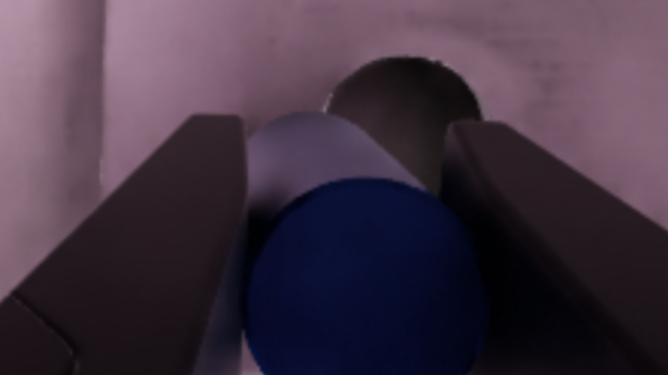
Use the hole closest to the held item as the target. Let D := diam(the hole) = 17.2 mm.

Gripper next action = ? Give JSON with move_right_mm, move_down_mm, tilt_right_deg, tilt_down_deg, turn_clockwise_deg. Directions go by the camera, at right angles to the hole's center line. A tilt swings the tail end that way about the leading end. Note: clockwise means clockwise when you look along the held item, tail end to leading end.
{"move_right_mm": 9.3, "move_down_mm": -4.7, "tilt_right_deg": -7, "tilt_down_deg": -1, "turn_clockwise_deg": 0}
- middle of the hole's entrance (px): (405,143)
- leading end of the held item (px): (309,192)
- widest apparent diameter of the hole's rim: 177 px
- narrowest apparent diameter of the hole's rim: 173 px
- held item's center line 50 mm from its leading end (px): (366,303)
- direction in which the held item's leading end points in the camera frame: [0.00, -0.03, 1.00]
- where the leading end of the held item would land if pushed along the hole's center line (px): (310,189)
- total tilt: 7°
